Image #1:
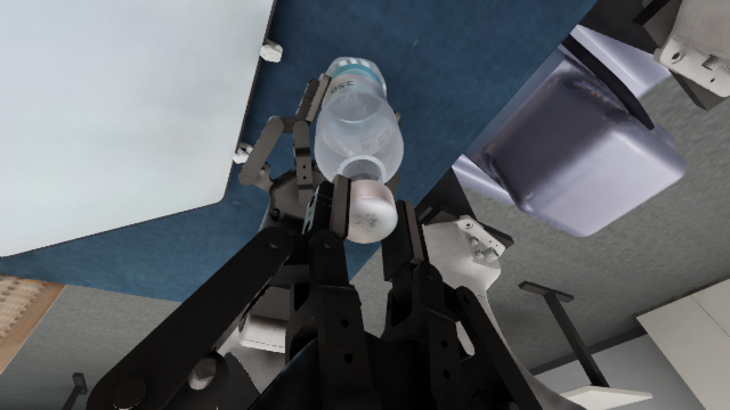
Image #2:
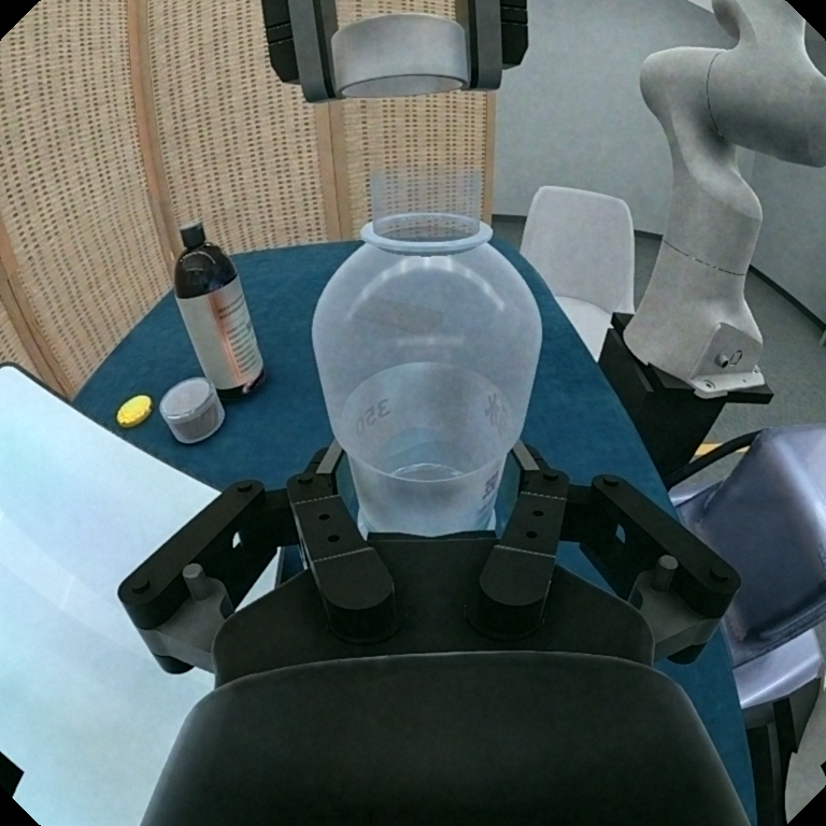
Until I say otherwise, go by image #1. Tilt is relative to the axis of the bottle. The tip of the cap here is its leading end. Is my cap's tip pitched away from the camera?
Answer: Yes.
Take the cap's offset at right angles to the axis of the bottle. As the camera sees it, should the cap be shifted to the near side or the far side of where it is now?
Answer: the far side
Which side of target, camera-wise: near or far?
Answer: Near.
